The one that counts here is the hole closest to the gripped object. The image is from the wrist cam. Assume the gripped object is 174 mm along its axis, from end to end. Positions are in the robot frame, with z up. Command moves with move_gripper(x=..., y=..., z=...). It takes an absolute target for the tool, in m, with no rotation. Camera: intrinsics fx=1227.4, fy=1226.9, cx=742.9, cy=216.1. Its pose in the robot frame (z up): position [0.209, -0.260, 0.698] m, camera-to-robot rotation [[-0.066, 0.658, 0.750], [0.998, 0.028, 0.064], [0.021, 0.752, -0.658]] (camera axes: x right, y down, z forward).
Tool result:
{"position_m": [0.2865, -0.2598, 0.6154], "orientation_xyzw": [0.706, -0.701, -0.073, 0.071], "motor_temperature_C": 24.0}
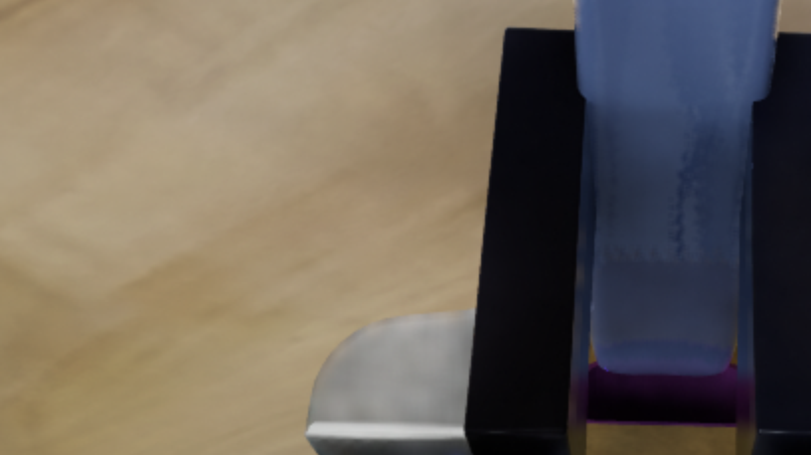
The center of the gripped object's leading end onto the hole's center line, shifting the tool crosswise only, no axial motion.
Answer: move_gripper(x=0.2865, y=-0.2594, z=0.6169)
